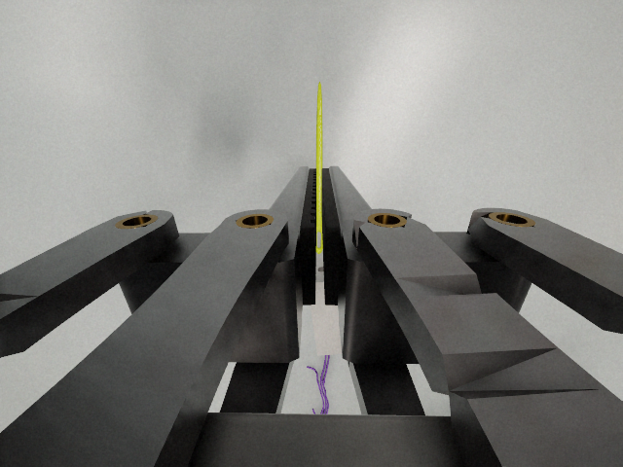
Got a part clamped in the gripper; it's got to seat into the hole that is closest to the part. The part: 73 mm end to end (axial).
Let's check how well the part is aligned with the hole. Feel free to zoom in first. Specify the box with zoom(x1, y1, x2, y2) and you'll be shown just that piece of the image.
zoom(260, 210, 360, 310)
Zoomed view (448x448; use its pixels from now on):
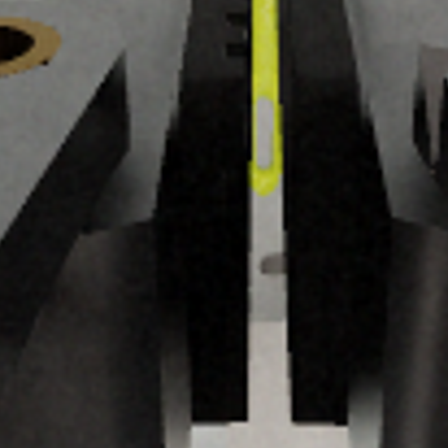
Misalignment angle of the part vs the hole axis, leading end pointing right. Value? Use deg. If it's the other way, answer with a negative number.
-6
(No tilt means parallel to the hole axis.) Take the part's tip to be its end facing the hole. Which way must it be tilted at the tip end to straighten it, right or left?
right
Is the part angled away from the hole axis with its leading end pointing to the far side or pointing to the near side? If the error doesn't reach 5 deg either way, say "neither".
neither
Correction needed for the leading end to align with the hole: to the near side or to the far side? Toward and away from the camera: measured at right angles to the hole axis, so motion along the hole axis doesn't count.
Near side
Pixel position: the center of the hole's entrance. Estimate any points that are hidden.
(286, 263)
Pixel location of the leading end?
(263, 194)
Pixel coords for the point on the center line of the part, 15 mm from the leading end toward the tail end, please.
(264, 68)
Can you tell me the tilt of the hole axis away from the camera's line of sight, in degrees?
57
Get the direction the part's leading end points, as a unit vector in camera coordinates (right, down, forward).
[0.01, 0.91, 0.42]
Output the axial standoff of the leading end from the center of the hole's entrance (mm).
6.6
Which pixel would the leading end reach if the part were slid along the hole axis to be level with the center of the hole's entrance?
(269, 245)
